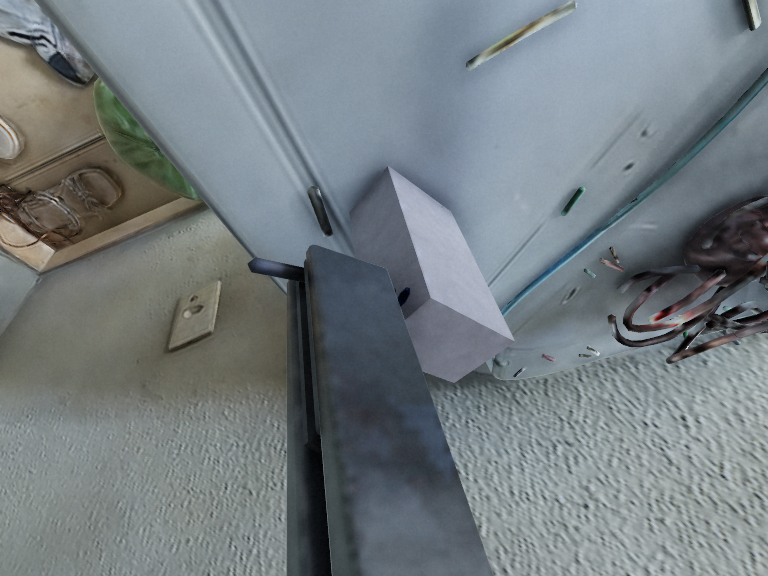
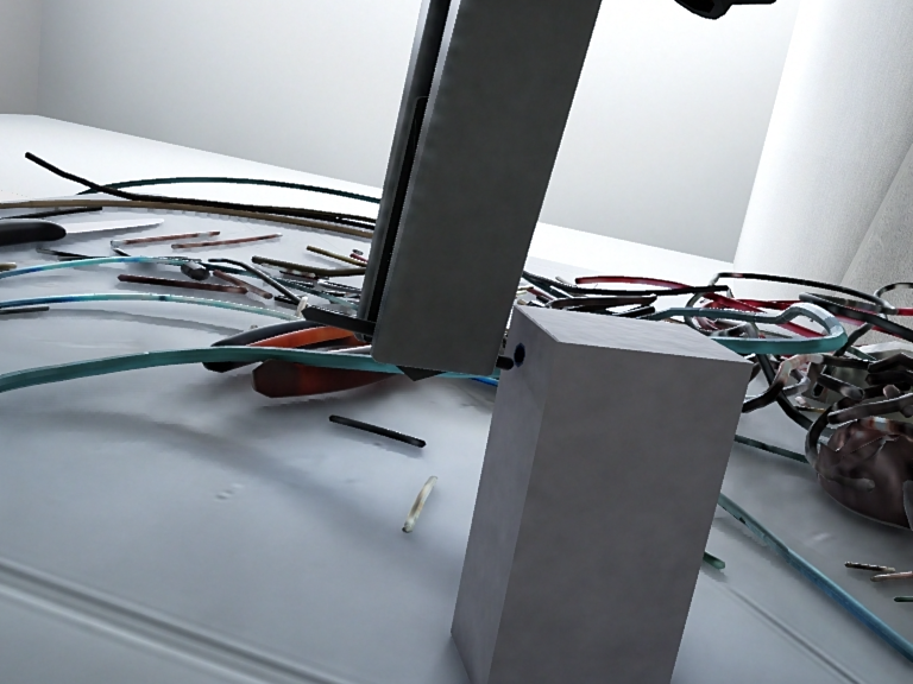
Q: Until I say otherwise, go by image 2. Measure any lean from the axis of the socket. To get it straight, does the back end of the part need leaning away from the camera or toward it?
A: Away from the camera
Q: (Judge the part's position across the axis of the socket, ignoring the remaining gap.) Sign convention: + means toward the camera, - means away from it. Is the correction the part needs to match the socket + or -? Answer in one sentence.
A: The correction is -.
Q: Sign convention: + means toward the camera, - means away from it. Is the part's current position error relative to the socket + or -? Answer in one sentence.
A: The error is +.
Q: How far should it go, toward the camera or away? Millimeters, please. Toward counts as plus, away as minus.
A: -1.0 mm
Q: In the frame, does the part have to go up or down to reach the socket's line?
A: It has to go up in the frame.
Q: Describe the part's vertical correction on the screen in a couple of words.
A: Move it up
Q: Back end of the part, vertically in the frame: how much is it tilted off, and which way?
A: 8°, up
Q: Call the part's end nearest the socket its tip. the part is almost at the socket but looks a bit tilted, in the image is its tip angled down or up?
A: its tip is angled down.
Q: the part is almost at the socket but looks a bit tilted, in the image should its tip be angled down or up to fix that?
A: its tip should be angled up.
